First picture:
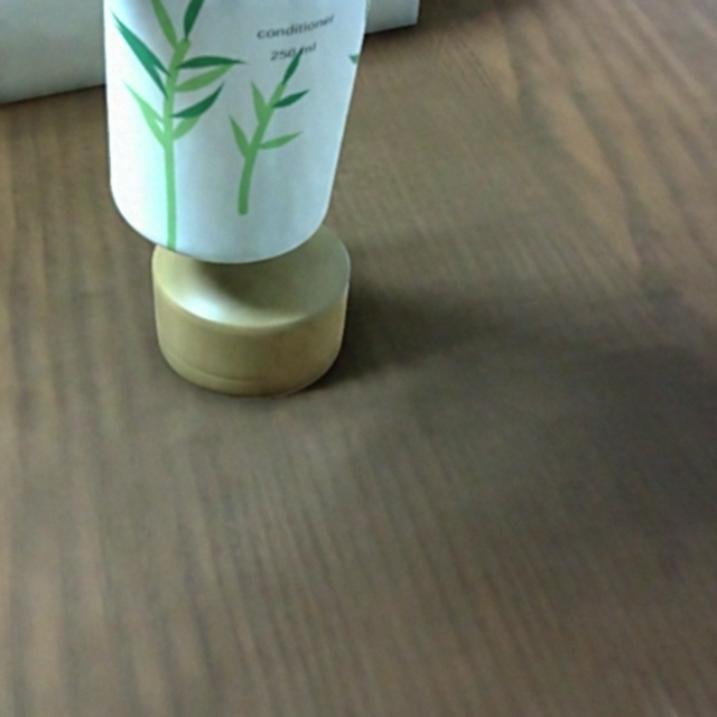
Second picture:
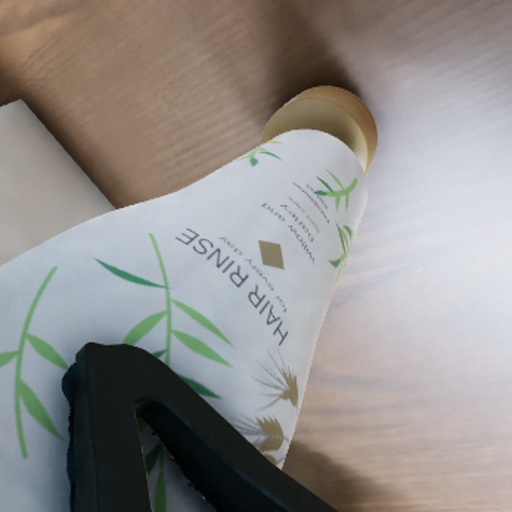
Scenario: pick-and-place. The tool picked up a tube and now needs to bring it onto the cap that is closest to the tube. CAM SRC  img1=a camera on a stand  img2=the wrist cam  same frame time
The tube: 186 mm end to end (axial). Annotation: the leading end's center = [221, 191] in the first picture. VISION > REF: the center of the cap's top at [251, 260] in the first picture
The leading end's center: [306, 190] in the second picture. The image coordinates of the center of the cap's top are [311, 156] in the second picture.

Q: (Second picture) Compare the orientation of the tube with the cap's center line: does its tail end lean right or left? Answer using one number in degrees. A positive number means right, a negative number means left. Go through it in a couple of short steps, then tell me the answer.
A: Leading end at [306, 190]
50 mm back along its center line: [271, 234]
If it were straight, that would be at [264, 247]
The difference has a component of 6.7 px right
At about 2.88 px/mm, that's 6.7 / 2.88 = 2.3 mm
Its tail end leans asin(2.3 / 50) = 3° that way, so its leading end points left
=> 3

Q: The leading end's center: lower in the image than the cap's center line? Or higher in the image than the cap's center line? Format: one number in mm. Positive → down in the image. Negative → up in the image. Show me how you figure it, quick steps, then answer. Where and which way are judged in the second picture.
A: Leading end at [306, 190], cap at [311, 156]
Gap along the axis ≈ 21.7 mm
Pushed straight on, it lands at [320, 171]
Its miss has a component of 13.7 px down in the image
Scale that way ≈ 2.26 px/mm
Offset = 13.7 / 2.26 = 6.1 mm
=> 6.1

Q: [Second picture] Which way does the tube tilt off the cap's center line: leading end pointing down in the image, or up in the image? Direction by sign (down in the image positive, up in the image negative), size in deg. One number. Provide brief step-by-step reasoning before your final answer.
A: Leading end at [306, 190]
50 mm back along its center line: [271, 234]
If it were straight, that would be at [264, 247]
The difference has a component of 13.4 px up in the image
At about 2.64 px/mm, that's 13.4 / 2.64 = 5.1 mm
Its tail end leans asin(5.1 / 50) = 6° that way, so its leading end points down in the image
=> 6
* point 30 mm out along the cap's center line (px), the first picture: [253, 156]
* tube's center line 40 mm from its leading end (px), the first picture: [235, 43]
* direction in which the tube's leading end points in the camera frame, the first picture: [-0.15, 0.66, 0.73]
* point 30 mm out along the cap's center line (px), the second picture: [290, 182]
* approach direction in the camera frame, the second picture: [0.39, -0.53, 0.75]
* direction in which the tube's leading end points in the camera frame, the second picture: [0.35, -0.45, 0.82]
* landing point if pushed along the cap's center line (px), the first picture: [221, 265]
